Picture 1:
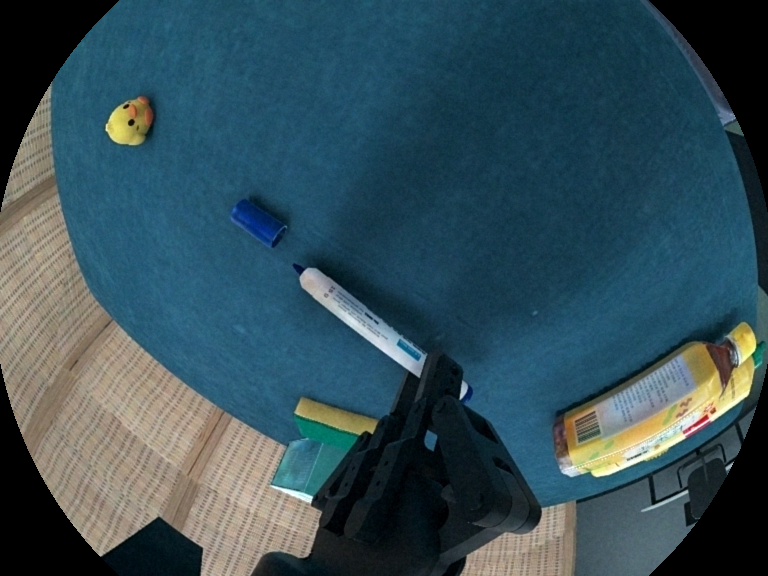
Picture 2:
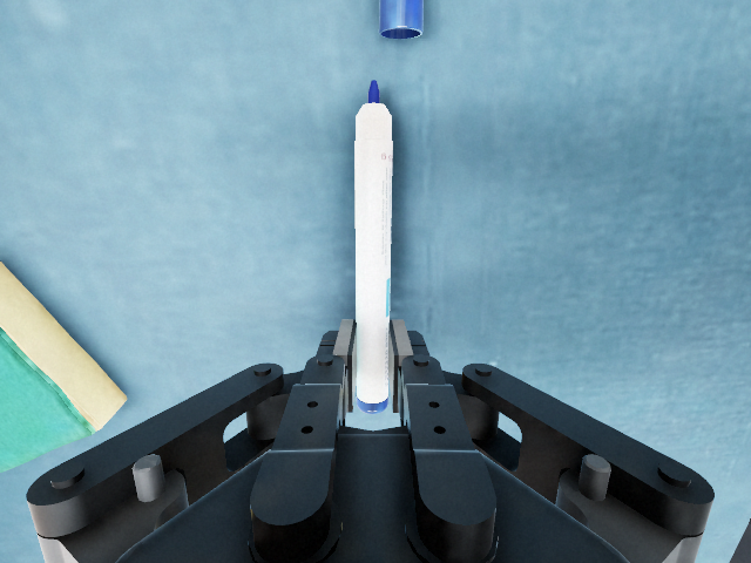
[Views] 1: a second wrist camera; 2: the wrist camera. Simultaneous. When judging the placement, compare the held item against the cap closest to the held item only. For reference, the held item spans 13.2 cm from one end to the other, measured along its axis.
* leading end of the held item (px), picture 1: (293, 264)
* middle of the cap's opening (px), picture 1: (278, 237)
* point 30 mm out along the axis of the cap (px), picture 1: (323, 267)
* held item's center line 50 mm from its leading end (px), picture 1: (362, 320)
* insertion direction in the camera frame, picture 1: [-0.82, -0.55, -0.18]
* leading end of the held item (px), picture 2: (374, 80)
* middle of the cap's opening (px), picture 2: (400, 34)
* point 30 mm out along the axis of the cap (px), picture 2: (398, 128)
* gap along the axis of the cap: 14.5 mm
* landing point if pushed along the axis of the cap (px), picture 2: (374, 32)
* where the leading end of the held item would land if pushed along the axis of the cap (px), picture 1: (272, 250)
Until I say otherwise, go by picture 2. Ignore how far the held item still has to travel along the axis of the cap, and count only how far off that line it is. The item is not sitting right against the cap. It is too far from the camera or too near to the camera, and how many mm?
Too near to the camera, by 2.1 mm.
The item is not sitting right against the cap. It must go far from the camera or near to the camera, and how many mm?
Far from the camera, by 2.1 mm.
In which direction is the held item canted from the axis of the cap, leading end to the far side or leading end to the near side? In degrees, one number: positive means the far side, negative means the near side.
7
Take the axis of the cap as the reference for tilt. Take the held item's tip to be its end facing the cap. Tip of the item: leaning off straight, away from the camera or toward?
Away
